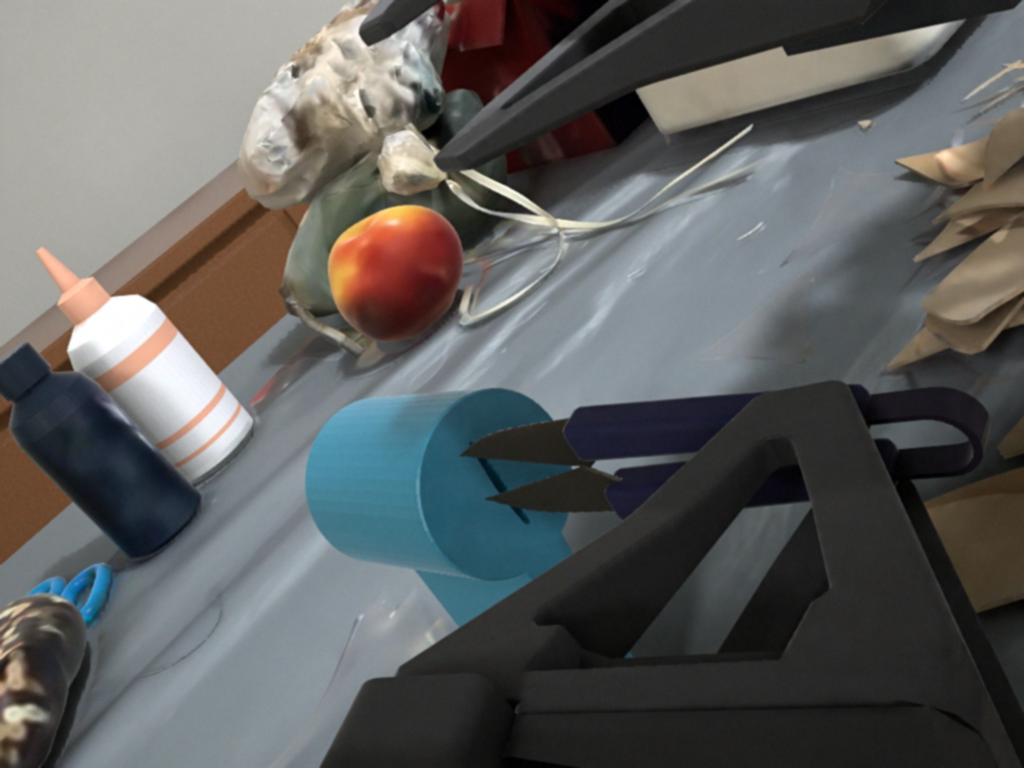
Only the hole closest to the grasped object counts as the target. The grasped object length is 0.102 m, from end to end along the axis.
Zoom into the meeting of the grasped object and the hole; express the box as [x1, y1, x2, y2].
[240, 220, 690, 670]
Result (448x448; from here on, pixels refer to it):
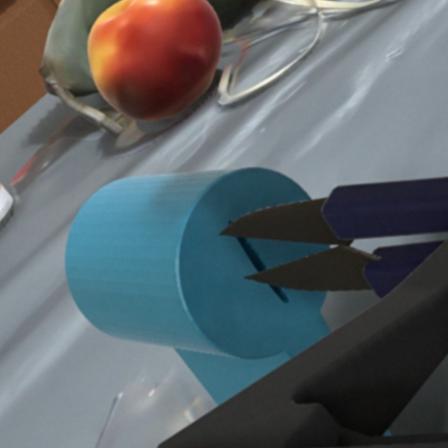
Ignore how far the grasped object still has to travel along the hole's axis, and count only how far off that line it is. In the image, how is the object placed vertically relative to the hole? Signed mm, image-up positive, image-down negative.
+1 mm
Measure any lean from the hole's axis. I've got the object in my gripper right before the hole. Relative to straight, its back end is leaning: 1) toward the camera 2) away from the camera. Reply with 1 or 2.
2
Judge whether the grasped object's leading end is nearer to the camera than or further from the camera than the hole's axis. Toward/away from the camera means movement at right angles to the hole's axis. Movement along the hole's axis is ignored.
nearer
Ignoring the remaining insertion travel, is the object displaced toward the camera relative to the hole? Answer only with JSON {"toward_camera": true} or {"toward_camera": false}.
{"toward_camera": true}
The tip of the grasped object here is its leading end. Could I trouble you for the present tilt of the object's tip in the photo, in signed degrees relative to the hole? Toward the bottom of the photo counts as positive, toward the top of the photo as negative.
+5°
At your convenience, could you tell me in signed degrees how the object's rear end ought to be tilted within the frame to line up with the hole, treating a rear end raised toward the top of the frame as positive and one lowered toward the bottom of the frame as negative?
-5°
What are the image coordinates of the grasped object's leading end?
(230, 256)
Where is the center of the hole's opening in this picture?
(258, 262)
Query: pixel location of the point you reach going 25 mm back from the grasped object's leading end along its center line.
(325, 247)
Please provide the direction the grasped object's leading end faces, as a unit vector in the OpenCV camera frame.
[-0.74, 0.12, 0.67]
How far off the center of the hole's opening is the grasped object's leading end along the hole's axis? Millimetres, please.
2 mm
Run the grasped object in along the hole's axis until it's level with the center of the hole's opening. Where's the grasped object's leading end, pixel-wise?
(224, 256)
